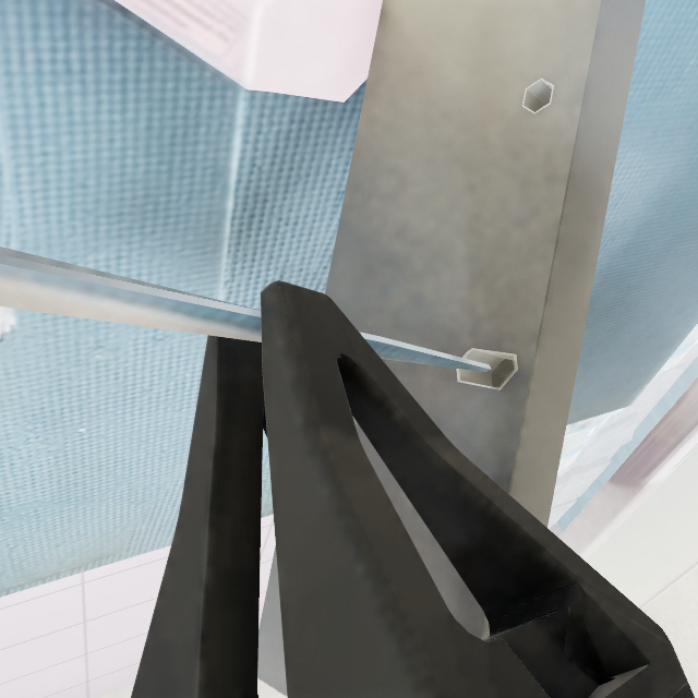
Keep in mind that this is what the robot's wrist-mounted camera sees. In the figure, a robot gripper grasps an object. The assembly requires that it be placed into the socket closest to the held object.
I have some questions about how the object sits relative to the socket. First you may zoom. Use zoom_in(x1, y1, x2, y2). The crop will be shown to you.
zoom_in(360, 290, 550, 480)
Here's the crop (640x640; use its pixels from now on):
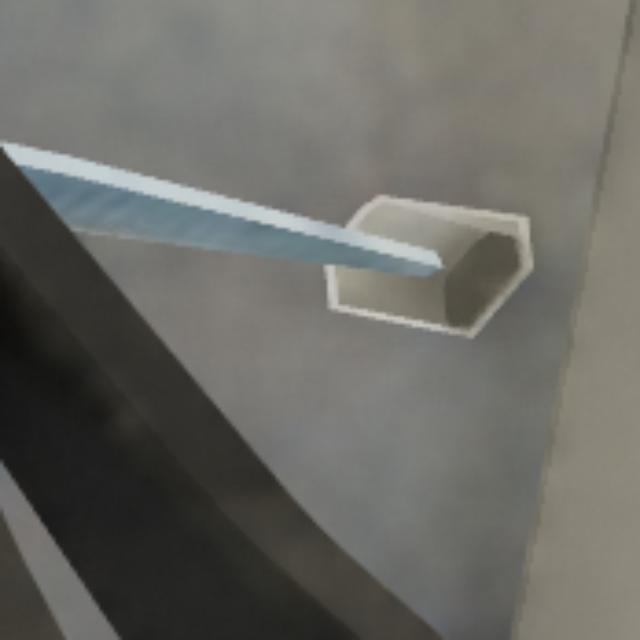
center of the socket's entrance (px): [425, 265]
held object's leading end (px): [386, 257]
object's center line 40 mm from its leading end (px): [81, 198]
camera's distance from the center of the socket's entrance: 19.4 cm
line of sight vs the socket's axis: 31.8°
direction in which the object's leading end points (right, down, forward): [0.58, 0.11, 0.80]
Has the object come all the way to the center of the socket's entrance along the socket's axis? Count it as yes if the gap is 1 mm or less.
no
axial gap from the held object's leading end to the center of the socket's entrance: 5.5 mm
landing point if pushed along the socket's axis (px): [425, 266]
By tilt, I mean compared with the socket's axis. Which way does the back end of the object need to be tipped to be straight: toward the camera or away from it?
The back end needs to be tipped away from the camera.
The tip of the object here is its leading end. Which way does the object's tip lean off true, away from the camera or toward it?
Away
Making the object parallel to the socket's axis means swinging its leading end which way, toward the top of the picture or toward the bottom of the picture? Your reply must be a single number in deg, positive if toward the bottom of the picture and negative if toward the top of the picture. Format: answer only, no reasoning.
1.5
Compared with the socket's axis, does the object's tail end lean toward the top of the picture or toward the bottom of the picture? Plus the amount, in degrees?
down, 1.5°
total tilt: 5.7°
